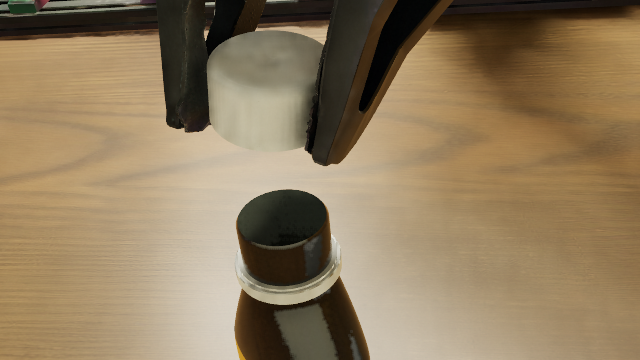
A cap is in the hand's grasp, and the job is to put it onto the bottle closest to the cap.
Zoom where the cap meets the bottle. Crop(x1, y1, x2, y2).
crop(80, 10, 420, 350)
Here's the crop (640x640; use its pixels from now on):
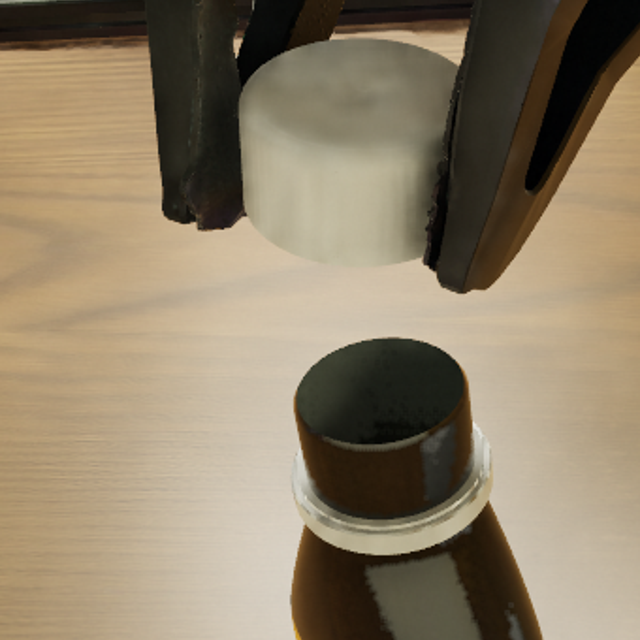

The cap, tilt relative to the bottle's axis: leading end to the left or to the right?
Left

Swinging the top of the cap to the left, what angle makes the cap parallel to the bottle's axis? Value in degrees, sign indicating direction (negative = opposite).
6

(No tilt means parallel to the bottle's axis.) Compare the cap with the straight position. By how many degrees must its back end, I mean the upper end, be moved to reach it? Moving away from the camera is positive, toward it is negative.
+4°

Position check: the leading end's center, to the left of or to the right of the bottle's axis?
Right

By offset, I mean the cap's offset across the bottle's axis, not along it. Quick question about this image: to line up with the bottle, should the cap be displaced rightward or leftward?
It should be displaced leftward.

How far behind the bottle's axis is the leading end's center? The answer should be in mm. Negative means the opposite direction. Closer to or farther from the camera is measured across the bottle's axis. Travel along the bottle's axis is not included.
1.8

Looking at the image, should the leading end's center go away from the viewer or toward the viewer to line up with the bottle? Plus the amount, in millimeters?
Toward, 1.8 mm

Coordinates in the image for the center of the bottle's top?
[380, 388]

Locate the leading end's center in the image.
[362, 196]

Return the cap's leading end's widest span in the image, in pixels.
235 px

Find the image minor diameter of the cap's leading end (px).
134 px

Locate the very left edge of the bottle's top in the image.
[291, 401]

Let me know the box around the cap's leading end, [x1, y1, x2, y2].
[243, 133, 478, 268]

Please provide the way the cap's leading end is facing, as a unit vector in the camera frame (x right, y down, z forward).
[-0.03, 0.77, 0.64]

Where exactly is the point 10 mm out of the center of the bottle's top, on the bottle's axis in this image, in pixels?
[371, 332]

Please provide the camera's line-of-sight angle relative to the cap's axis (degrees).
55 degrees

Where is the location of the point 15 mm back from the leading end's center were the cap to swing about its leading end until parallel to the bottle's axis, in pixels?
[347, 92]

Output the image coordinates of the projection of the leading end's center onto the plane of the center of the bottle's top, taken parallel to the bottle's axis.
[387, 379]

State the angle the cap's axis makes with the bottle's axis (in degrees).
7 degrees
